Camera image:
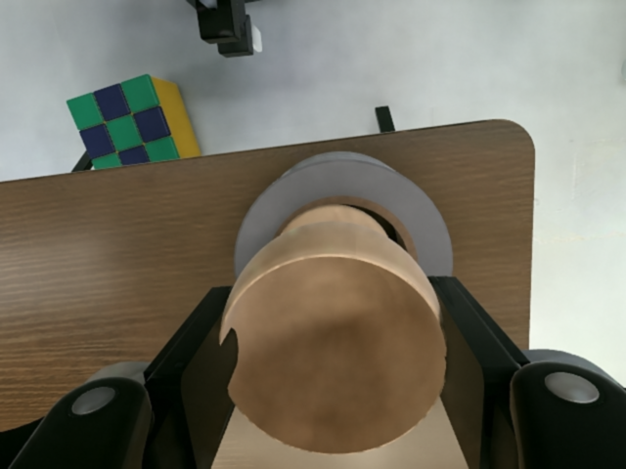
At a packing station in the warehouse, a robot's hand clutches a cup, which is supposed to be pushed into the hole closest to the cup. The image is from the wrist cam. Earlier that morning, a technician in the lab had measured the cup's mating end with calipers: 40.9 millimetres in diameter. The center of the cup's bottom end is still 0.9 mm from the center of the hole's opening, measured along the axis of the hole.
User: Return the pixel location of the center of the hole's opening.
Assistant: [341, 270]
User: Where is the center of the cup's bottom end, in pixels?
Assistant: [333, 262]
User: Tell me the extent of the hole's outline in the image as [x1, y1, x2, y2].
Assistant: [274, 204, 409, 330]
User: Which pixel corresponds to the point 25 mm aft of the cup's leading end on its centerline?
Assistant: [332, 292]
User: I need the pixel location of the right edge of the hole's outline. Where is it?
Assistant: [409, 269]
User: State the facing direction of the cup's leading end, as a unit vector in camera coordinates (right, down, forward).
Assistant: [0.06, -0.27, 0.96]
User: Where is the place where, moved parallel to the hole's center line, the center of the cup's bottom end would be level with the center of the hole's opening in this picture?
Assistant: [333, 261]
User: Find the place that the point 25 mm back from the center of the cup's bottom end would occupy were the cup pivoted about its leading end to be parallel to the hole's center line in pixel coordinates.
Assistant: [333, 292]
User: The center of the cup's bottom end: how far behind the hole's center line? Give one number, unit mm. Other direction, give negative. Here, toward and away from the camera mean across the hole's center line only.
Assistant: -3.4
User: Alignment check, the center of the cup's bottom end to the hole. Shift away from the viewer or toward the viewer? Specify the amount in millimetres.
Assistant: away, 3.4 mm
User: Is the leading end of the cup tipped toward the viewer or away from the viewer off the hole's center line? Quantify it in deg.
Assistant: 0°
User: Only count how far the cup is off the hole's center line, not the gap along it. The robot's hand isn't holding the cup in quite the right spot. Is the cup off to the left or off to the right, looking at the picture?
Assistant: It's off to the left.
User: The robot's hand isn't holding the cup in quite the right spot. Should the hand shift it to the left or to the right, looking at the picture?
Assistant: It should shift it to the right.
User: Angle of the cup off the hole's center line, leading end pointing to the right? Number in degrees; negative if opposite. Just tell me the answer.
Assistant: 0
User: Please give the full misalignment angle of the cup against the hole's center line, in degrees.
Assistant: 0°
